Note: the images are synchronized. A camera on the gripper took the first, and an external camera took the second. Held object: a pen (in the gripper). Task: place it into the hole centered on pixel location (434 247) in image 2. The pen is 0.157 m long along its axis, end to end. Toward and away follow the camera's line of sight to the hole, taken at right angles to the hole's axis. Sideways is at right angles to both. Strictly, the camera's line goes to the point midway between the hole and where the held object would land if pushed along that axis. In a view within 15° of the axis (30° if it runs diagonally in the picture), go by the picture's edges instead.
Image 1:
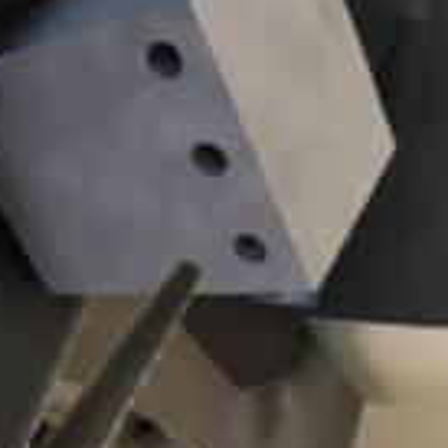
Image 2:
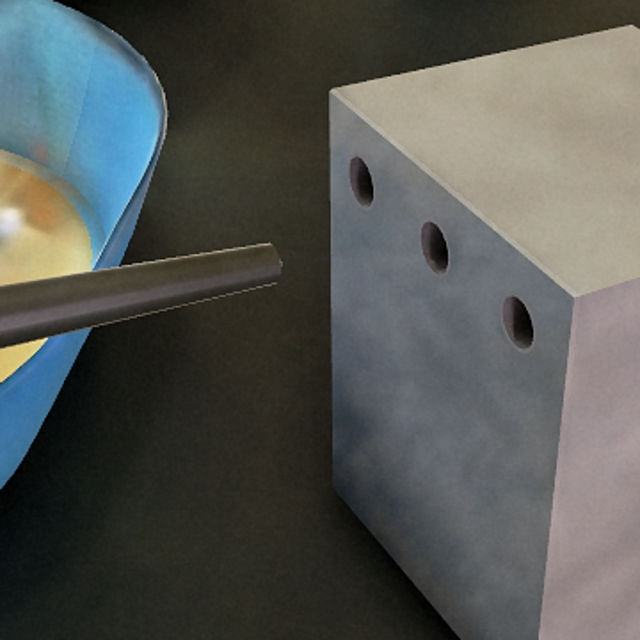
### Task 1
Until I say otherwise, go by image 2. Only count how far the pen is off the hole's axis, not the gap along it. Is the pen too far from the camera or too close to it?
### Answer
Too close to the camera, by 7.3 mm.

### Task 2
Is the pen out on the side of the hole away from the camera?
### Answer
No

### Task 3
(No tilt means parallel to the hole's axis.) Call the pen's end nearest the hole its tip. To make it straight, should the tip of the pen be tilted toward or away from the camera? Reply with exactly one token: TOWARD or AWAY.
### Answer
TOWARD

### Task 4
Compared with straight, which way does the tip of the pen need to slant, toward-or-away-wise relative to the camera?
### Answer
Toward the camera

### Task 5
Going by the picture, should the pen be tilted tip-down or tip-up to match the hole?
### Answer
tip-up

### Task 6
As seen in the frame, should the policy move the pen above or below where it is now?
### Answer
Below

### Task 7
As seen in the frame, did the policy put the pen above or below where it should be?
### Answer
Above
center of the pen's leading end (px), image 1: (190, 267)
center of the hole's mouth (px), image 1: (209, 159)
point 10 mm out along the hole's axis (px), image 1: (176, 197)
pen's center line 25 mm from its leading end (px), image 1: (96, 413)
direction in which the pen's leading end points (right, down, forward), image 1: [0.35, -0.51, 0.79]
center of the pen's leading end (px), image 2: (281, 261)
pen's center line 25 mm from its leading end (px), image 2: (28, 311)
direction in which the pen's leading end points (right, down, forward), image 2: [0.81, -0.22, 0.55]
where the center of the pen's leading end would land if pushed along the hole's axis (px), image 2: (457, 213)
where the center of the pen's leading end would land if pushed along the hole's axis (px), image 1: (257, 180)

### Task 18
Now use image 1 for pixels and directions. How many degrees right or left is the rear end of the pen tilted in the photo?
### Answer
3° right.

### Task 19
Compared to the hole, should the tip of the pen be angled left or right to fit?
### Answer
Right.
